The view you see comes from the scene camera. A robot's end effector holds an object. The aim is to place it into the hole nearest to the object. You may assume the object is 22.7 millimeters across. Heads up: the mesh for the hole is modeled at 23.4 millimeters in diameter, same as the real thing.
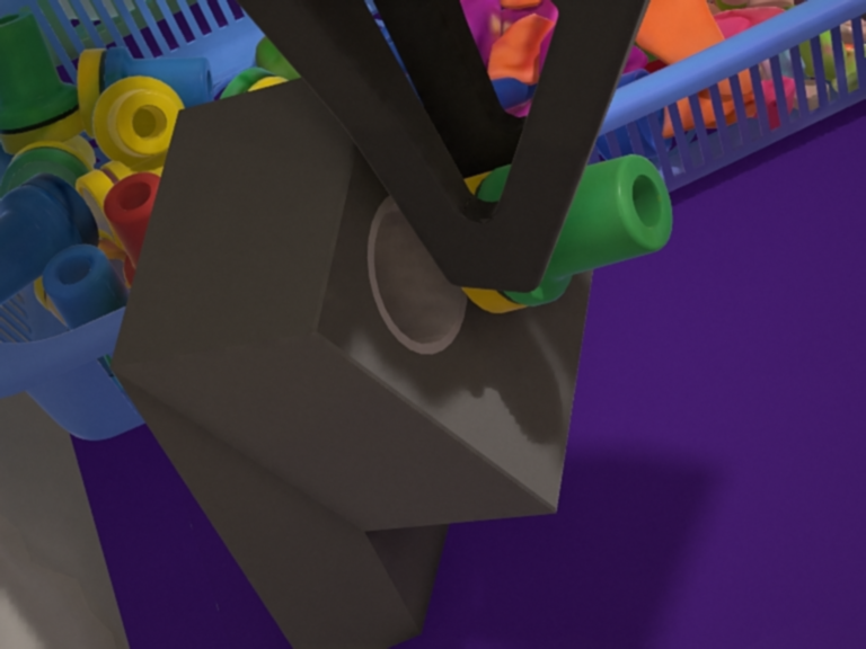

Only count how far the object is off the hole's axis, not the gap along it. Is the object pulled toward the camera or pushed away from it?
pushed

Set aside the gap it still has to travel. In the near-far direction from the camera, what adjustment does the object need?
Move it nearer the camera.

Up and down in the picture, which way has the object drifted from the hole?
Up

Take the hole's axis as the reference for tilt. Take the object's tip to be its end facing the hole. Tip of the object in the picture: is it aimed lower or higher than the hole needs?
lower

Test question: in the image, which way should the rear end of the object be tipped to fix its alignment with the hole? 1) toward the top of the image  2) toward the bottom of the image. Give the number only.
2

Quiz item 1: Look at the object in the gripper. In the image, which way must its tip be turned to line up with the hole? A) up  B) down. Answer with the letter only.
A
